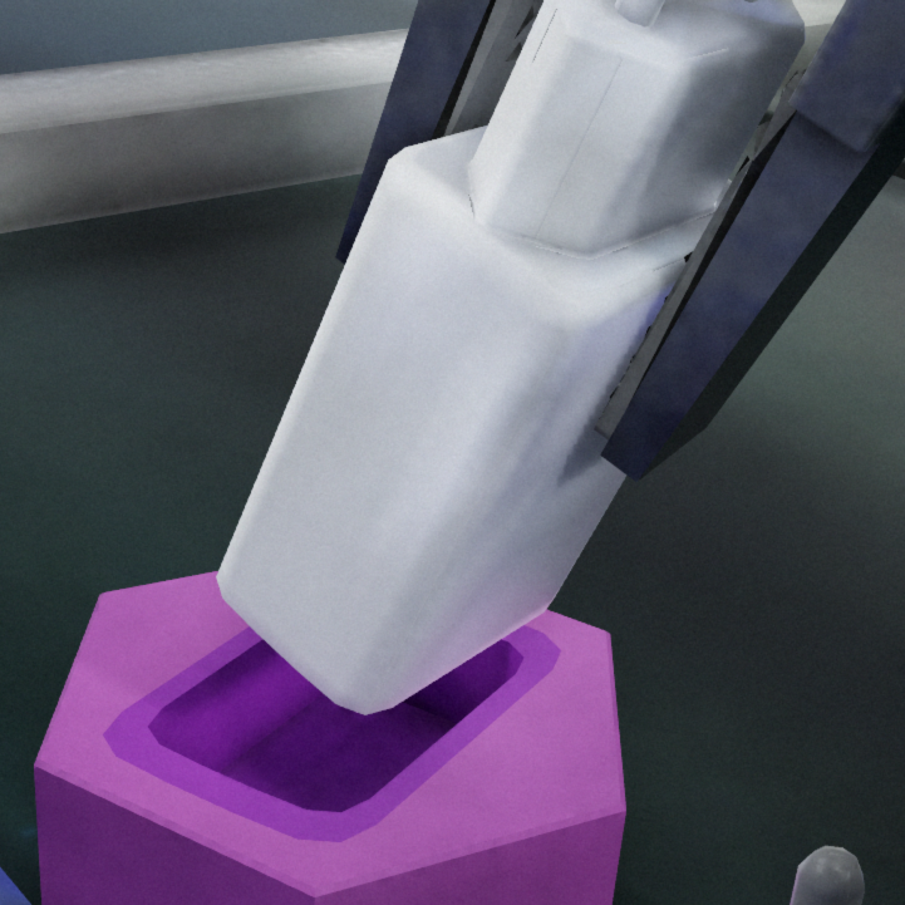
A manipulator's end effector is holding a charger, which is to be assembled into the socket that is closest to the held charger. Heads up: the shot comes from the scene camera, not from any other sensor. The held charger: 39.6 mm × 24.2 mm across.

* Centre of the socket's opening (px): [343, 690]
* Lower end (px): [390, 594]
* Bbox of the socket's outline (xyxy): [127, 580, 540, 826]
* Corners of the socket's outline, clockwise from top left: [127, 732], [348, 580], [540, 652], [337, 826]
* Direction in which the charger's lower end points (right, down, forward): [-0.37, 0.67, 0.64]
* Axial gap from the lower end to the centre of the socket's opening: 15.7 mm
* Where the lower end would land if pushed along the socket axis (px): [382, 710]
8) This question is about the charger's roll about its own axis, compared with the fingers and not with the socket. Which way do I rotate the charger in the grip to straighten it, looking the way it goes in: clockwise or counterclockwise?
counterclockwise
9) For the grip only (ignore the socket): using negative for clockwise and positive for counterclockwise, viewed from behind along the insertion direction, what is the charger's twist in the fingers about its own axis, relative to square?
-5°
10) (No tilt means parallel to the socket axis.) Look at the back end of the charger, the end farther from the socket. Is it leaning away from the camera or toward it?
Toward it
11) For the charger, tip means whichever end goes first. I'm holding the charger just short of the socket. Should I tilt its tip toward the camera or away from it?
Toward the camera.
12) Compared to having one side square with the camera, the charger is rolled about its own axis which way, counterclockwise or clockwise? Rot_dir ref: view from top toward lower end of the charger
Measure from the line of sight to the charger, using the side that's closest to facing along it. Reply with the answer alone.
Clockwise
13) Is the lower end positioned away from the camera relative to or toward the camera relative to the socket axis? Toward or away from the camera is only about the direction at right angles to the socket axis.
Toward
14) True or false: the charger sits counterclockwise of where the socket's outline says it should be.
False.
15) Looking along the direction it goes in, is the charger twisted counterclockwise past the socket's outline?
No.
